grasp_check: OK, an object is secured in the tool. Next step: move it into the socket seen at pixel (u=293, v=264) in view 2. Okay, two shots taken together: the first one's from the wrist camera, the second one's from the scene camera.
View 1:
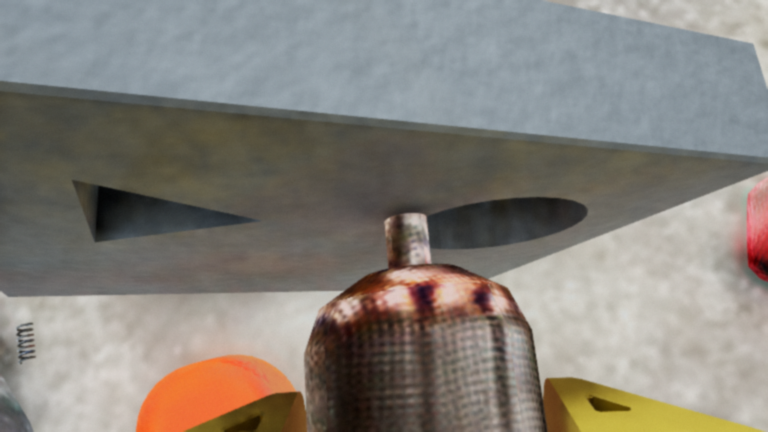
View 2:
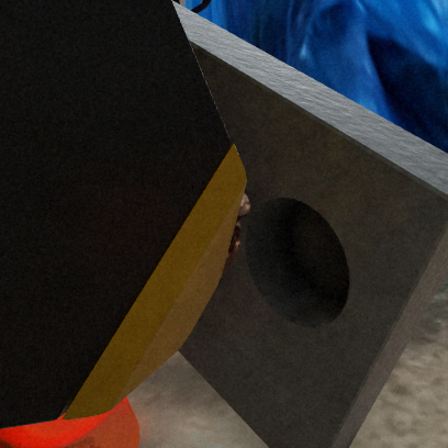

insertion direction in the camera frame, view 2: [0.62, -0.27, 0.74]
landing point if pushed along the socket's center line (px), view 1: (405, 214)
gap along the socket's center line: 1 mm
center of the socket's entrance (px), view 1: (492, 227)
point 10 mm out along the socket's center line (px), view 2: (264, 278)
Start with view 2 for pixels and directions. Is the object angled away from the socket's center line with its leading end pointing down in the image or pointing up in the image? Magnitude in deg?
0 deg
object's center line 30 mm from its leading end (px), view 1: (421, 412)
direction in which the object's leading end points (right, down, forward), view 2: [0.62, -0.27, 0.73]
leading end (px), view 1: (405, 219)
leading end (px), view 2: (240, 203)
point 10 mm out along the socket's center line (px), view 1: (500, 280)
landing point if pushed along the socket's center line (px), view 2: (243, 202)
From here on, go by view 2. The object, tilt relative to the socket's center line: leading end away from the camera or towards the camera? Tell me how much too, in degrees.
towards, 1 deg
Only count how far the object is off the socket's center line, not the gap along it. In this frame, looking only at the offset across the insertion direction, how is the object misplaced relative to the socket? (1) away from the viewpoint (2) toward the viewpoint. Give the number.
1
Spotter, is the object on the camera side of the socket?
No
